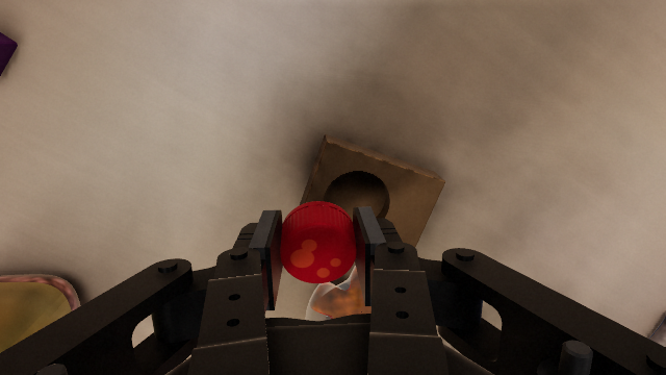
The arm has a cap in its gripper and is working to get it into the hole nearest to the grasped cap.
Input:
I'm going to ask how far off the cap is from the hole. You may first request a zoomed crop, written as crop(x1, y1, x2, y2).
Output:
crop(200, 105, 470, 375)
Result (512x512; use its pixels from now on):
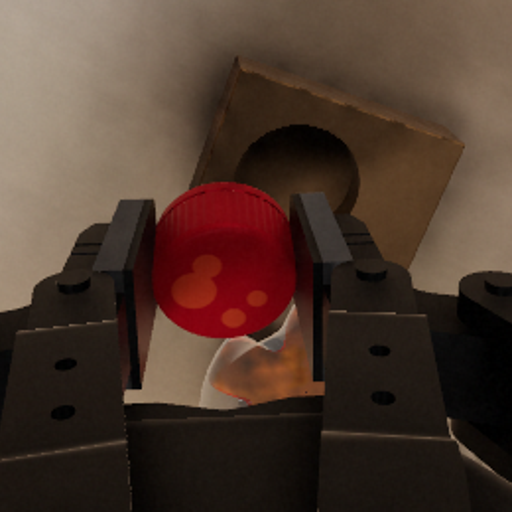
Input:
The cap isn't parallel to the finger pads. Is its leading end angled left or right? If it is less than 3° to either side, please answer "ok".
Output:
ok
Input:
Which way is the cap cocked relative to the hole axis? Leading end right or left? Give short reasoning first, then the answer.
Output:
Leading end at [223, 240]
10 mm back along its center line: [224, 268]
If it were straight, that would be at [225, 260]
The difference has a component of 2.9 px left
At about 4.93 px/mm, that's 2.9 / 4.93 = 0.6 mm
Its back end leans asin(0.6 / 10) = 3° that way, so its leading end points right
=> right
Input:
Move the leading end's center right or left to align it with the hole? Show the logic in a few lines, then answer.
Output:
Leading end at [223, 240], hole at [296, 186]
Gap along the axis ≈ 30.2 mm
Pushed straight in, it lands at [218, 189]
Its miss has a component of 77.2 px left
Scale that way ≈ 3.95 px/mm
Offset = 77.2 / 3.95 = 19.5 mm
=> right
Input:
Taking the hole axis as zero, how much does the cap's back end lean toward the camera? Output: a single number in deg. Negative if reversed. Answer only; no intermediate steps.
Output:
-10
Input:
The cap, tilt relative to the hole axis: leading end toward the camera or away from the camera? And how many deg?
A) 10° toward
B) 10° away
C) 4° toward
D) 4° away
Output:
A
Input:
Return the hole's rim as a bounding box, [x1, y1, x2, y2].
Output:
[233, 125, 359, 244]
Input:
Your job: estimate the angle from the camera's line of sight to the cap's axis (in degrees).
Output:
36°
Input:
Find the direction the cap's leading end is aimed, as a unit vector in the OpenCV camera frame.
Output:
[-0.06, -0.49, 0.87]
